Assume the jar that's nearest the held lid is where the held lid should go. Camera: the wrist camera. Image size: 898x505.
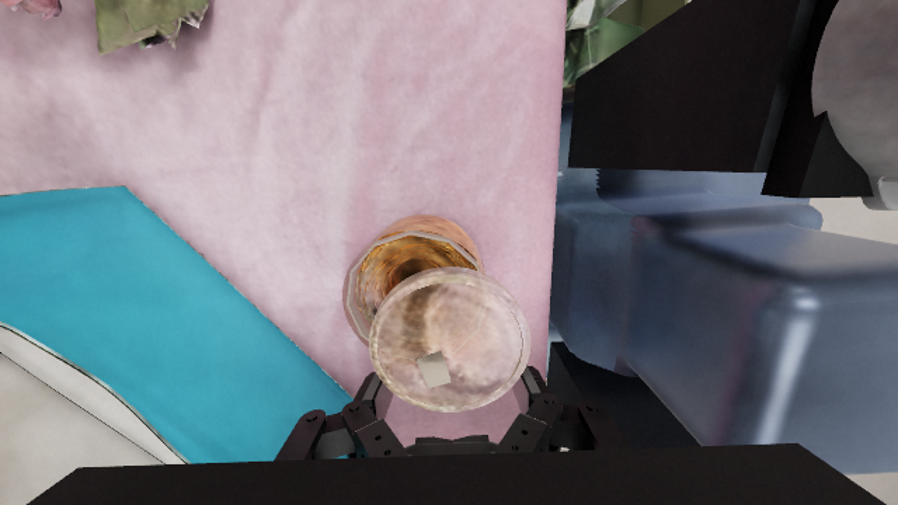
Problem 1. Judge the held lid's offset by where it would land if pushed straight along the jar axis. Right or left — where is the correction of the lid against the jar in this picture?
Left
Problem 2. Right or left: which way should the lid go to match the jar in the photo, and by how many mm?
Left, 21.0 mm
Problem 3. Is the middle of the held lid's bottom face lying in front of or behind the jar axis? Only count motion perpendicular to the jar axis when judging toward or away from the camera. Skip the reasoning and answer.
behind
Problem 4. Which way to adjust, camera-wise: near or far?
Near.
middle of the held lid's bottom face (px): (449, 338)
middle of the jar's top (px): (416, 301)
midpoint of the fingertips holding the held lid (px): (452, 370)
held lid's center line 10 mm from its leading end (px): (450, 348)
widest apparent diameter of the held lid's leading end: 152 px
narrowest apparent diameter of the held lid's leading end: 131 px
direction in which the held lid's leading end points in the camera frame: [-0.01, -0.30, 0.95]
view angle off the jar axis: 27°
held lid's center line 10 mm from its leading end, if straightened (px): (449, 348)
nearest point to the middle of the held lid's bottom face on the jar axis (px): (416, 304)
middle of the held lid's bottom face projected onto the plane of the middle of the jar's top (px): (449, 334)
